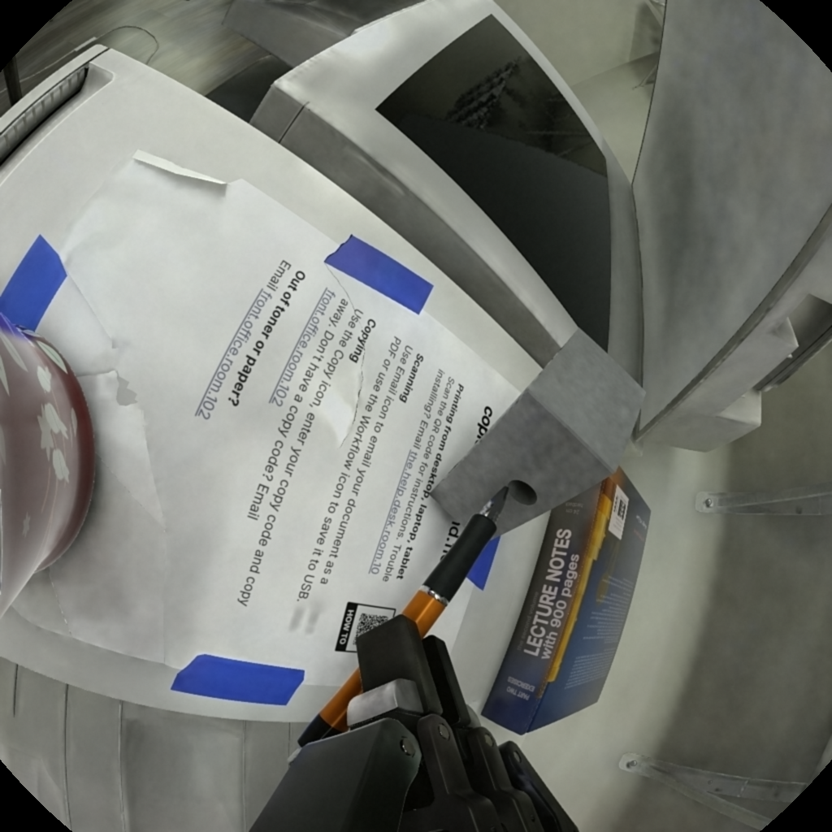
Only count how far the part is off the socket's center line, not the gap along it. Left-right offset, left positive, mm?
7 mm
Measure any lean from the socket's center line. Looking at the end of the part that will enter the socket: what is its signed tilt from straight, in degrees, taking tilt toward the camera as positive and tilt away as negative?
7°
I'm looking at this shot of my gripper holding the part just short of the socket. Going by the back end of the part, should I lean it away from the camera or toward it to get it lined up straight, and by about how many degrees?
Toward the camera, 7°
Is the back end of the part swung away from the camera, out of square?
Yes
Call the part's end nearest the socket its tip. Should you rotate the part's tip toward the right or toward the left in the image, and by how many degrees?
Toward the right, 4°
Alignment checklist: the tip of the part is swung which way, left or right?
left
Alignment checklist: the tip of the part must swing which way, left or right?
right
